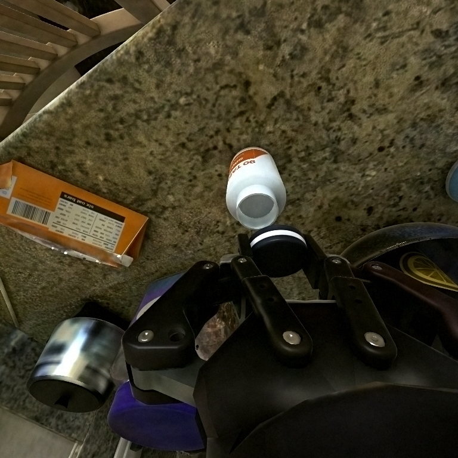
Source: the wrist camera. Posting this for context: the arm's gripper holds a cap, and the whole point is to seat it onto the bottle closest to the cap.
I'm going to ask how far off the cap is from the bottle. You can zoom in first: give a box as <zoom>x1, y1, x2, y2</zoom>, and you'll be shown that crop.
<zoom>210, 160, 340, 290</zoom>
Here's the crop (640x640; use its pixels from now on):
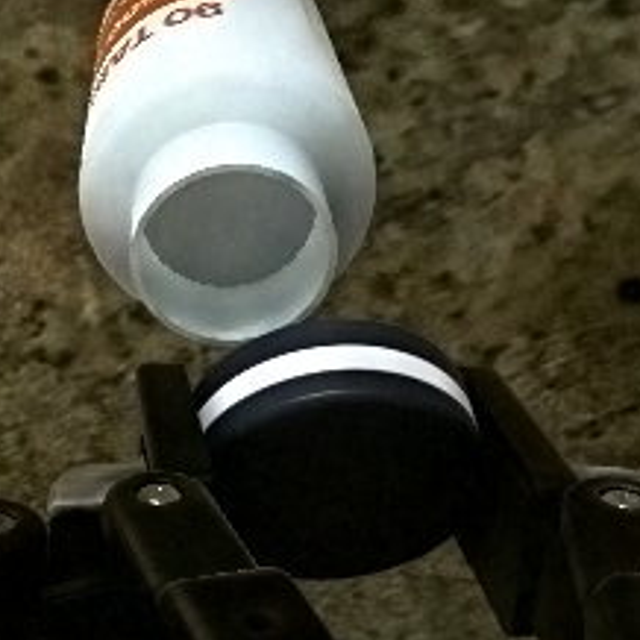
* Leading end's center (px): (322,418)
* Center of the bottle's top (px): (233,259)
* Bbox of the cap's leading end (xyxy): [183, 316, 465, 505]
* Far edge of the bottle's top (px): (248,345)
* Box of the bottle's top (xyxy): [131, 164, 337, 345]
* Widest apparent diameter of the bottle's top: 206 px
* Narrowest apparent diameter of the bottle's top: 178 px
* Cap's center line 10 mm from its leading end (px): (333,473)
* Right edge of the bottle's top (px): (337,241)
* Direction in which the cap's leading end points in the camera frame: [0.00, -0.69, 0.72]
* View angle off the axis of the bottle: 28°
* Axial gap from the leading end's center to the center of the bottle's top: 22.8 mm
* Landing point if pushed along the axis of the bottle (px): (305,334)
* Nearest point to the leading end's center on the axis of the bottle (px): (242,337)

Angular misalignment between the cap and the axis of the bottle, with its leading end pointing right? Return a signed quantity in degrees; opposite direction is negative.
0

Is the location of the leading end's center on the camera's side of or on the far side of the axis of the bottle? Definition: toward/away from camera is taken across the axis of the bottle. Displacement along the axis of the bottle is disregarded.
Far side

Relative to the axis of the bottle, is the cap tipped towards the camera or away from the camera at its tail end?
Away

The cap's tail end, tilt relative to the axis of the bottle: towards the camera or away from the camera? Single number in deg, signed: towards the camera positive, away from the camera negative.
-12
